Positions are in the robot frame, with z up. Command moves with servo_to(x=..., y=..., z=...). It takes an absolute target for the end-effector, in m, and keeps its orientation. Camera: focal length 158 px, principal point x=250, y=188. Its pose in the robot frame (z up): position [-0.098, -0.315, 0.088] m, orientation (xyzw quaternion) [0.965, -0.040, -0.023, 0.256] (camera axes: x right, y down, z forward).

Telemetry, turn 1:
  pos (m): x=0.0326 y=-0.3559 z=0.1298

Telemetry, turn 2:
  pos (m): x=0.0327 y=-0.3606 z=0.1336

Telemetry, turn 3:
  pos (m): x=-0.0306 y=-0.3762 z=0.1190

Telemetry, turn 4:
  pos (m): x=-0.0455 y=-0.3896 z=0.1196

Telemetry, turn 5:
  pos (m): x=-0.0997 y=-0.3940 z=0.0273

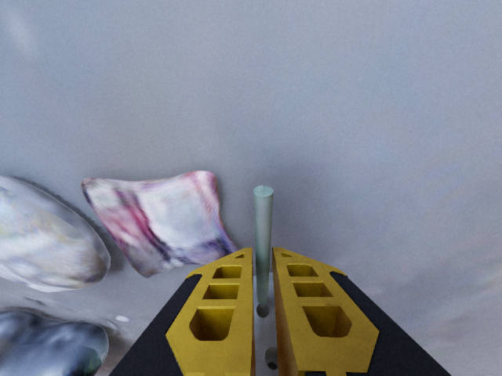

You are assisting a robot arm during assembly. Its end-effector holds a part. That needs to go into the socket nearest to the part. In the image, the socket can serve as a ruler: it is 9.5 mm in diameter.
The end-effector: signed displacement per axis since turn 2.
x=-0.1324 y=-0.0334 z=-0.1063
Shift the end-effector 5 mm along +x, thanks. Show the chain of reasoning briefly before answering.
Now at x=-0.0997 y=-0.3940 z=0.0273
Move by x=0.0050 y=0.0000 z=0.0000
x: -0.0997 + 0.0050 = -0.0947
y: -0.3940 + 0.0000 = -0.3940
z: 0.0273 + 0.0000 = 0.0273
Final answer: servo_to(x=-0.0947, y=-0.3940, z=0.0273)
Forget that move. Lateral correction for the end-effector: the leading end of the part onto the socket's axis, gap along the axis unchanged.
servo_to(x=-0.0996, y=-0.3940, z=0.0310)
